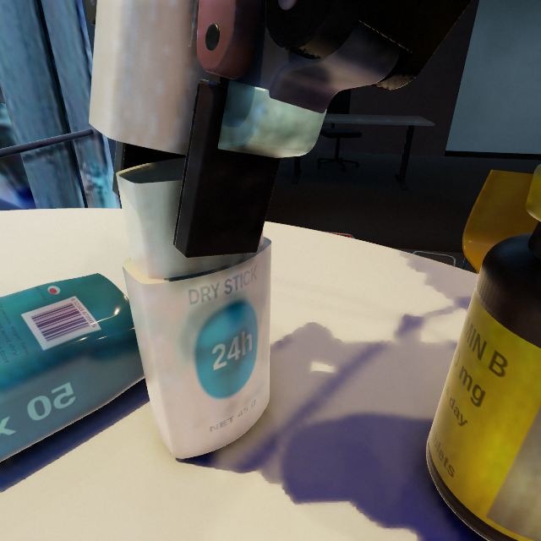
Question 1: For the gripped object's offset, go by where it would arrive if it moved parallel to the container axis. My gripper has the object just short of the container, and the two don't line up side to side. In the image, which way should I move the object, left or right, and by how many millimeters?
Right, 1.5 mm

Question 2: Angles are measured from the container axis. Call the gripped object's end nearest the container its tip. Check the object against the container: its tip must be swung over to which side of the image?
Right

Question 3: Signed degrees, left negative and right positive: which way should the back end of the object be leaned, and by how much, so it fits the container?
-16°
